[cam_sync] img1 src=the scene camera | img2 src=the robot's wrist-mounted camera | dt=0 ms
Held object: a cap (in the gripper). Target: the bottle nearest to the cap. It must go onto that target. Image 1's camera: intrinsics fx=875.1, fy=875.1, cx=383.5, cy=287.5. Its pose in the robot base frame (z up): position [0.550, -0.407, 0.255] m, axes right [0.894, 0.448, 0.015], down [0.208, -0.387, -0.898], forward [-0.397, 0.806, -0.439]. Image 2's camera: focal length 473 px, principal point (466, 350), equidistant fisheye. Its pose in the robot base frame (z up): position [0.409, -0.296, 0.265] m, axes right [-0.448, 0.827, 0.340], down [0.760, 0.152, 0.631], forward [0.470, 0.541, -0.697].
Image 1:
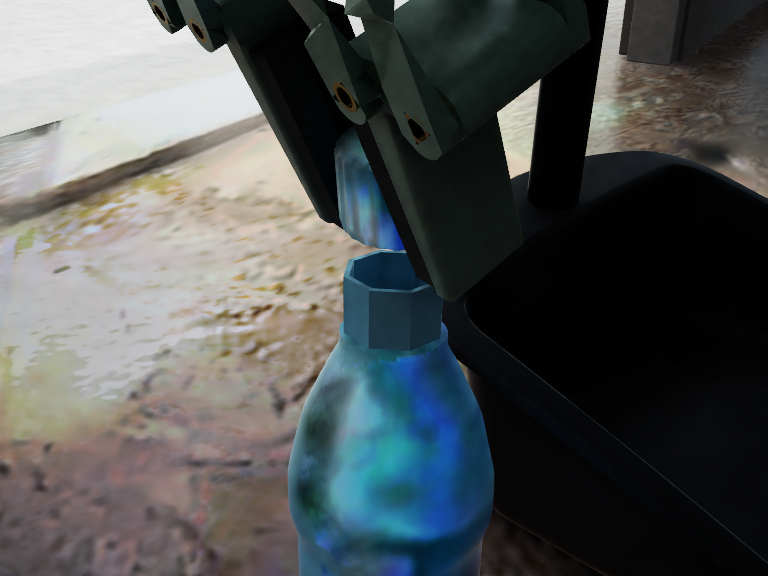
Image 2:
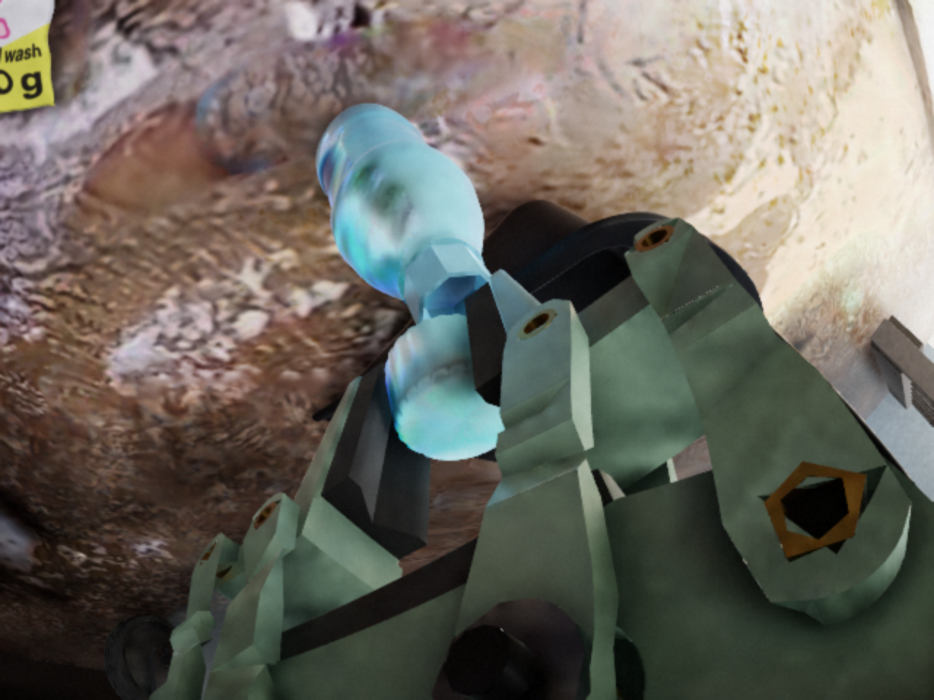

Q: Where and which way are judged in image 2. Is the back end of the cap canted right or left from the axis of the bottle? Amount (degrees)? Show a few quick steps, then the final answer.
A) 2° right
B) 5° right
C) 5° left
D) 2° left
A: Leading end at (446, 365)
10 mm back along its center line: (454, 391)
If it were straight, that would be at (459, 392)
The difference has a component of 3.4 px left
At about 4.14 px/mm, that's 3.4 / 4.14 = 0.8 mm
Its back end leans asin(0.8 / 10) = 5° that way, so its leading end points right
=> C
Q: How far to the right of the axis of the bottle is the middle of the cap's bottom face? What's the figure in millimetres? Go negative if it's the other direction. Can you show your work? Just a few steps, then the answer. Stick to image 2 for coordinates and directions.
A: Leading end at (446, 365), bottle at (460, 308)
Gap along the axis ≈ 18.5 mm
Pushed straight on, it lands at (426, 322)
Its miss has a component of 36.5 px left
Scale that way ≈ 3.51 px/mm
Offset = 36.5 / 3.51 = 10.4 mm
=> -10.4
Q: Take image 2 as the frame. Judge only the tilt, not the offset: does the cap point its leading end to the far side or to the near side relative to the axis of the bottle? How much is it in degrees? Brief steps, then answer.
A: If it were straight, the cap would be seen about 46° from end-on
It's seen about 40° from end-on
Its back end leans 46 - 40 = 6° to the near side, so its leading end points to the far side
=> 6° to the far side
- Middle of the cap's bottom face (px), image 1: (408, 216)
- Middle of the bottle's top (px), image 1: (394, 270)
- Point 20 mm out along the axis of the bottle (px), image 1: (396, 195)
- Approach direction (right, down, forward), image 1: [-0.01, 0.90, 0.44]
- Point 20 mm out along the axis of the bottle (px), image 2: (485, 353)
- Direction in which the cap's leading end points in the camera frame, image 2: [-0.23, -0.59, 0.77]
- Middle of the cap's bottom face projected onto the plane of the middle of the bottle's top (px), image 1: (406, 288)
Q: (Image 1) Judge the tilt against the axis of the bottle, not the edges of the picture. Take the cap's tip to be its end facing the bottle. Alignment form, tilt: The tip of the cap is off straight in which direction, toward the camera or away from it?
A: The tip is off straight by 7° away from the camera.
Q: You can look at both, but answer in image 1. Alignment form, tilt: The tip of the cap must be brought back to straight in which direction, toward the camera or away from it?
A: The tip must be brought back 7° toward the camera.
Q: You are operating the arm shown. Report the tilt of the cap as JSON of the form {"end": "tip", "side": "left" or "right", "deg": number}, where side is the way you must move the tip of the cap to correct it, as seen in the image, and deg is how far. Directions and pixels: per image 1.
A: {"end": "tip", "side": "left", "deg": 4}
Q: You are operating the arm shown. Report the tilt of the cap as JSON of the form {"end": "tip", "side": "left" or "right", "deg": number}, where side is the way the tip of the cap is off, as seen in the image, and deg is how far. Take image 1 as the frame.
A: {"end": "tip", "side": "right", "deg": 4}
